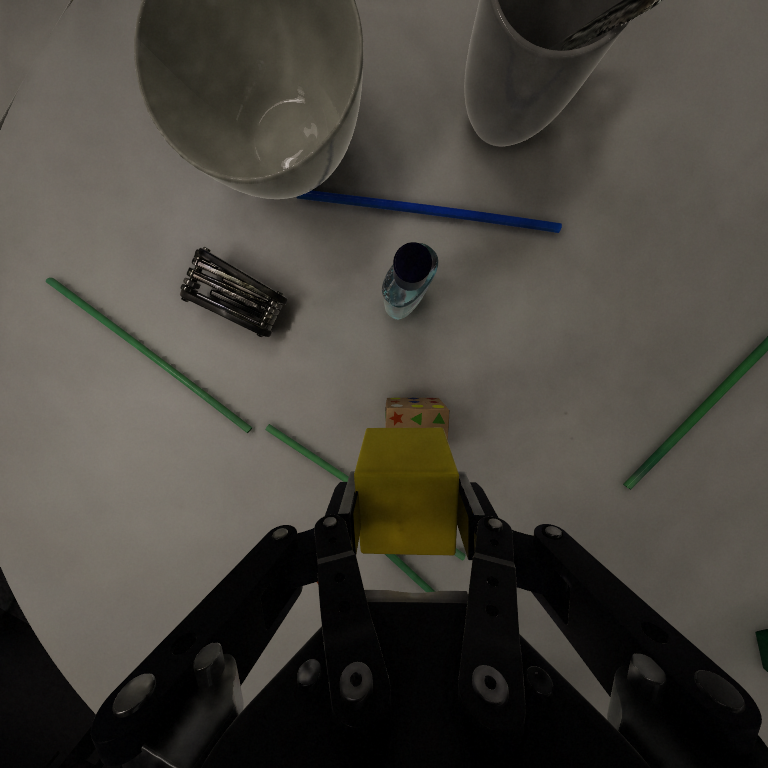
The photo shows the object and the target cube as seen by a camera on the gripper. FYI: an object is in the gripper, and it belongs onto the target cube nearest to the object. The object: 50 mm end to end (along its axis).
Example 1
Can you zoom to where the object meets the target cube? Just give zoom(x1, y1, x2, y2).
zoom(300, 370, 480, 550)
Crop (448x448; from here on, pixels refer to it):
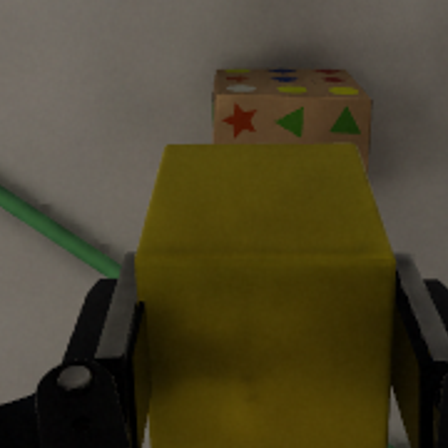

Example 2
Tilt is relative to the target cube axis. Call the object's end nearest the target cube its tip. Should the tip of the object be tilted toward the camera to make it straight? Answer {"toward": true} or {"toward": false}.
{"toward": false}

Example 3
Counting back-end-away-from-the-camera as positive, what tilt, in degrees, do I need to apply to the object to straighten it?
-10 degrees

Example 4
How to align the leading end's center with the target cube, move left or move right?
Right

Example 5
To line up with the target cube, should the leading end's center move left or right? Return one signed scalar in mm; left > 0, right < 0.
-11.2

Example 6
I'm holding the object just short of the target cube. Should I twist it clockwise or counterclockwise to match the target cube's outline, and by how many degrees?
Clockwise, 3 degrees.

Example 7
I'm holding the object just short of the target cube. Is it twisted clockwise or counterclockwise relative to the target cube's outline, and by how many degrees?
Counterclockwise, 3 degrees.

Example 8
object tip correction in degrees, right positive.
-3

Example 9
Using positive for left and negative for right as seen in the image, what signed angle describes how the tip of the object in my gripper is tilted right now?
-3°

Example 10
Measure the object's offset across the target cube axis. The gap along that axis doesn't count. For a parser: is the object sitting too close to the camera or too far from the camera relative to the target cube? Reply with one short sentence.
It is too close to the camera.
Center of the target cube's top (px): (290, 173)
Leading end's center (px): (261, 225)
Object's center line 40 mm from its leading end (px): (264, 332)
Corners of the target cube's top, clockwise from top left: (215, 94), (373, 99), (364, 250), (210, 243)
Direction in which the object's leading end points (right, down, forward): [0.05, -0.30, 0.95]

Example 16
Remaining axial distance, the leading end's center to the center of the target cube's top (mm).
Hard to tell at this size: about 45 to 71 mm. A closer look would help.
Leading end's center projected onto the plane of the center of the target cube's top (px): (255, 161)
